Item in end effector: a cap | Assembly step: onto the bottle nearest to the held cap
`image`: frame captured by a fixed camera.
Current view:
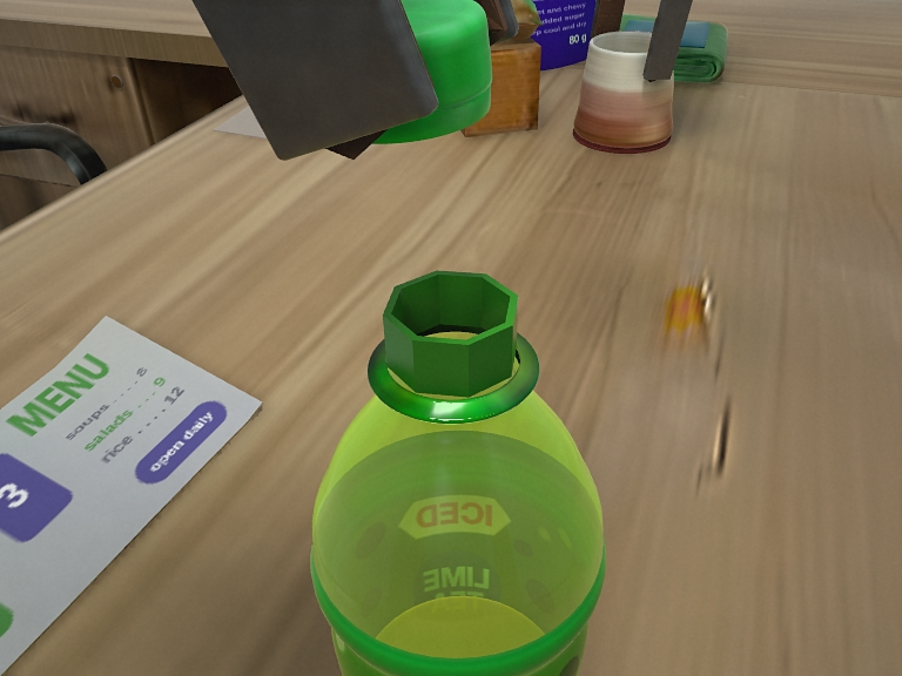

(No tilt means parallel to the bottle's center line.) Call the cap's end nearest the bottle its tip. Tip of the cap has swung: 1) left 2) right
2
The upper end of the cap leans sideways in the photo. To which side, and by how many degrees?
Left, 3°
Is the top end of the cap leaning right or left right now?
Left
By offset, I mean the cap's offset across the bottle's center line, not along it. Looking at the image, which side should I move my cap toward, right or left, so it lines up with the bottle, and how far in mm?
Right, 7.0 mm
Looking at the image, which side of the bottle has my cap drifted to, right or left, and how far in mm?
Left, 7.0 mm
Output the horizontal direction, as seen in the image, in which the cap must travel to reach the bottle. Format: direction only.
right
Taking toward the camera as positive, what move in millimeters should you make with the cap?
9.6 mm
